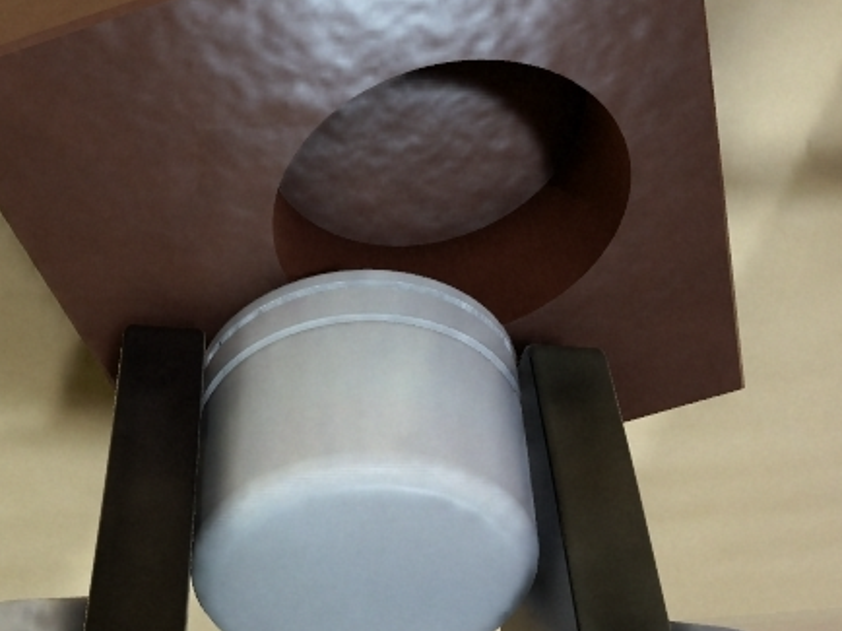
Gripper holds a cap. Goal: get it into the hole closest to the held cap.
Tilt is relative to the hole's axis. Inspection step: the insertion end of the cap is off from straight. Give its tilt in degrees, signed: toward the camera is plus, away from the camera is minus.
-2°

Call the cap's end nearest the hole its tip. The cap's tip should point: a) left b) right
a

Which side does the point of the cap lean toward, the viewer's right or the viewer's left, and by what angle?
The viewer's right, 4°

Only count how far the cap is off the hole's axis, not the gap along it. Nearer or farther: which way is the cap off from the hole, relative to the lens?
Farther

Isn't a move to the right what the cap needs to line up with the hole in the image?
Yes
